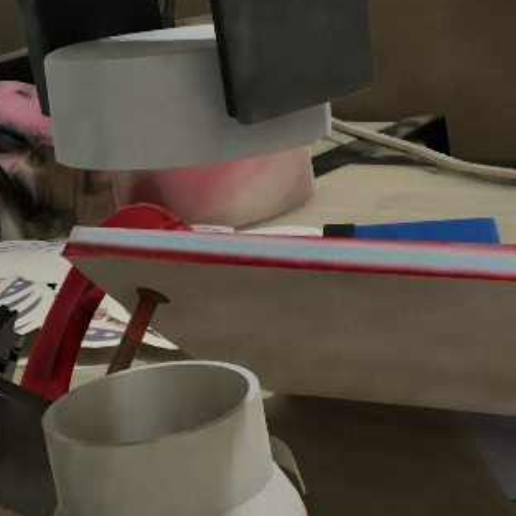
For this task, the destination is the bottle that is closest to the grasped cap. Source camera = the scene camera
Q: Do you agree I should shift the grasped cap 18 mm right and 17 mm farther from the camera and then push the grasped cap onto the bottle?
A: No. That move goes the wrong way. Tilt the grasped cap's upper end 5 deg left and 2 deg closer to the camera, pivoting on its bottom. Shift the grasped cap 18 mm left and 17 mm farther from the camera. Then guide it straight on.
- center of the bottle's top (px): (149, 400)
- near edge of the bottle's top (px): (154, 441)
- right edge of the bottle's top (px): (259, 379)
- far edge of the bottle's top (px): (145, 364)
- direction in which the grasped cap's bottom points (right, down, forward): [0.11, 0.96, 0.24]
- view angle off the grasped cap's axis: 81 deg
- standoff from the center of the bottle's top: 55 mm
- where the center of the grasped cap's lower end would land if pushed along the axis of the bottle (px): (243, 411)
